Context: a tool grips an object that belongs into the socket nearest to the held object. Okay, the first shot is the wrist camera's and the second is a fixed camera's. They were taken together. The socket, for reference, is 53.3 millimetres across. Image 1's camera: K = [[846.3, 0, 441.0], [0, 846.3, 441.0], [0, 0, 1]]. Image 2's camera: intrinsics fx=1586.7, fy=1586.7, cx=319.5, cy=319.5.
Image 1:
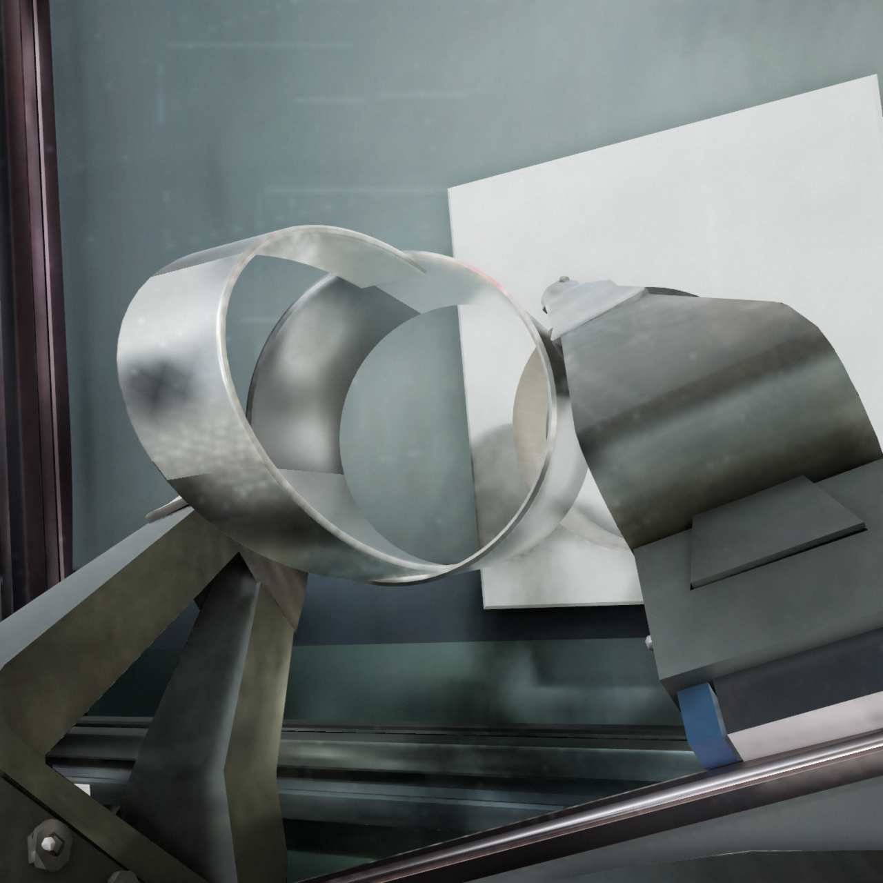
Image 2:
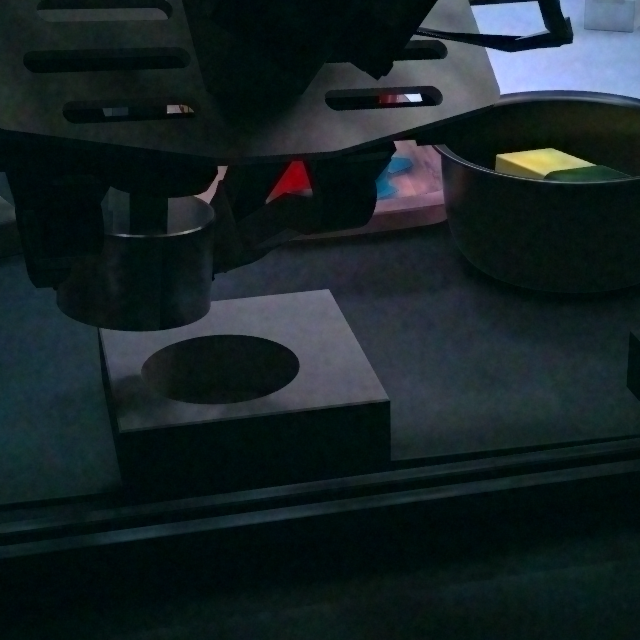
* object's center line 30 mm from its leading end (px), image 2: (136, 214)
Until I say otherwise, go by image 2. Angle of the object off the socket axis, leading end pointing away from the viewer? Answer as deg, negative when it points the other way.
-1.6
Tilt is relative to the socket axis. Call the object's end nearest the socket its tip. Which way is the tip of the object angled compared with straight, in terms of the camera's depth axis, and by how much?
Toward the camera, 1.6°
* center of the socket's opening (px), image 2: (220, 367)
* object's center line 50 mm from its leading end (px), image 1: (332, 401)
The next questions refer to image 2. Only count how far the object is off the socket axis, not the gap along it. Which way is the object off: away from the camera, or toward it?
toward
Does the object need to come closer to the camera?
No.
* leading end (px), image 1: (457, 433)
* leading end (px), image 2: (134, 301)
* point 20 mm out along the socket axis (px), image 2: (217, 313)
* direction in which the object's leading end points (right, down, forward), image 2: [-0.07, 0.92, 0.37]
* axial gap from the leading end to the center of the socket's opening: 27.9 mm
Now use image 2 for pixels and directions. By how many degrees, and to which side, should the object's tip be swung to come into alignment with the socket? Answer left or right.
5.8 degrees, right
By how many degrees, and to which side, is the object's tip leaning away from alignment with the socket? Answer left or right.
5.8 degrees, left
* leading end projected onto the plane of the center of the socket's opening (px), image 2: (140, 378)
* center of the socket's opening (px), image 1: (637, 419)
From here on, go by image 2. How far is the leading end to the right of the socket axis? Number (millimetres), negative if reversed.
-26.9
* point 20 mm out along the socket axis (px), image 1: (612, 411)
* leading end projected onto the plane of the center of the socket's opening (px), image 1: (511, 440)
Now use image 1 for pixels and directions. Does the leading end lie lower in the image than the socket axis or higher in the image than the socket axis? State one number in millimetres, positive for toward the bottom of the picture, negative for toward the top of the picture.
9.4
